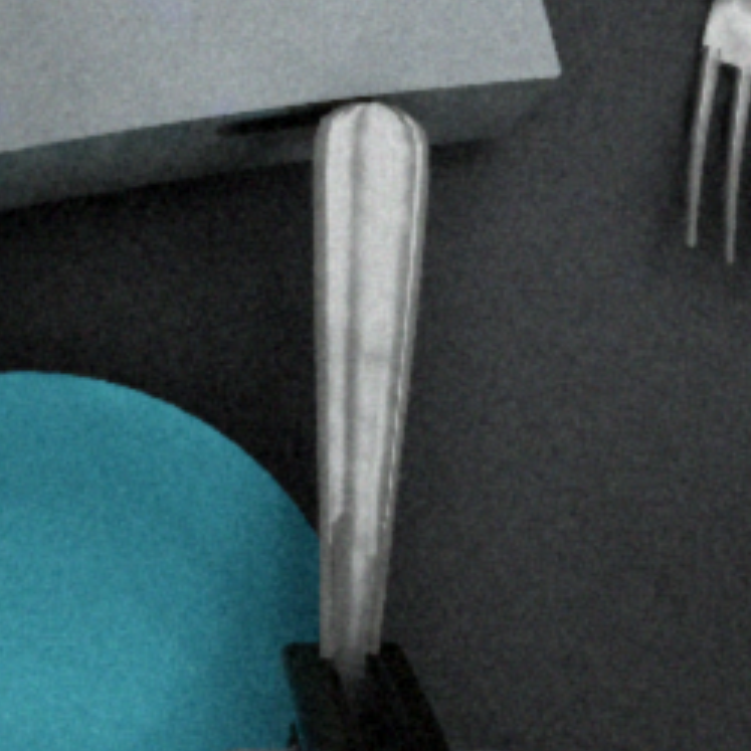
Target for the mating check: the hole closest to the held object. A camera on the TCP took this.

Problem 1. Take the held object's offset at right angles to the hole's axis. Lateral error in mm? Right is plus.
10.5 mm
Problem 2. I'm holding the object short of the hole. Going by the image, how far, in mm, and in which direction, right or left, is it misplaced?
10.5 mm, right
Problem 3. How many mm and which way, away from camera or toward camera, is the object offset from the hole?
7.4 mm toward the camera.
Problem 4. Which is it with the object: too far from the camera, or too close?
Too close to the camera, 7.4 mm.
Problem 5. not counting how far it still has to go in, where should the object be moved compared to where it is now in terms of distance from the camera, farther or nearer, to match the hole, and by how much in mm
farther, 7.4 mm
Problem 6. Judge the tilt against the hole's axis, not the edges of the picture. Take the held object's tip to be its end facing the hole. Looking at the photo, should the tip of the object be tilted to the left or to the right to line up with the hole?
To the left.
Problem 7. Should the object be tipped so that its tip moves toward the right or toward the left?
Its tip should move toward the left.
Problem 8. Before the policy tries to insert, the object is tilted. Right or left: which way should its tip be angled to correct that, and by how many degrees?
Left, 13.5 degrees
